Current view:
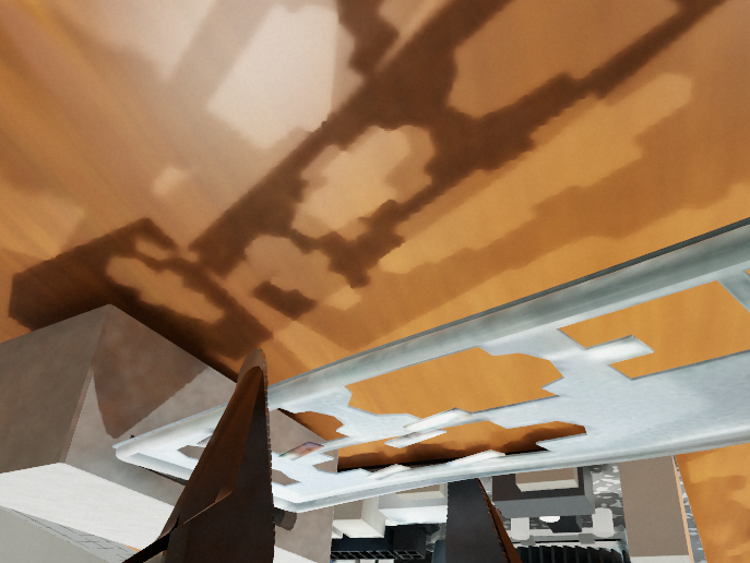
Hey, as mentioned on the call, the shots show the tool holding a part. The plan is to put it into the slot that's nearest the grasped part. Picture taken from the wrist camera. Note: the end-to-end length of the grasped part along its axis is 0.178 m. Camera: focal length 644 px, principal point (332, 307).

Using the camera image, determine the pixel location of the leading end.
(211, 483)
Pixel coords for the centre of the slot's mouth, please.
(223, 489)
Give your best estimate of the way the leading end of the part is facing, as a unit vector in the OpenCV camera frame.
[-0.63, 0.31, 0.71]
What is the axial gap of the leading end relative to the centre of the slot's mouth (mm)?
8.5 mm
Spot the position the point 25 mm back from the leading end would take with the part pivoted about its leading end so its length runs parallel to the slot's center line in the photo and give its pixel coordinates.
(298, 471)
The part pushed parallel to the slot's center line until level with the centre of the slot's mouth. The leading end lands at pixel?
(185, 486)
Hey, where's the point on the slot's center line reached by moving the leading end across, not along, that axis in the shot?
(248, 486)
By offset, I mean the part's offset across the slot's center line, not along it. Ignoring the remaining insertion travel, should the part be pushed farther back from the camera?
Yes.
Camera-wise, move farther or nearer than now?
Farther
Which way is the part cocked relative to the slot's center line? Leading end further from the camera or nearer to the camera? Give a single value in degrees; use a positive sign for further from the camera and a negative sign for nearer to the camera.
17.6
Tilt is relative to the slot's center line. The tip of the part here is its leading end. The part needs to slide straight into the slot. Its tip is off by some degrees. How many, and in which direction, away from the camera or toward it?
17.6 degrees, away from the camera.
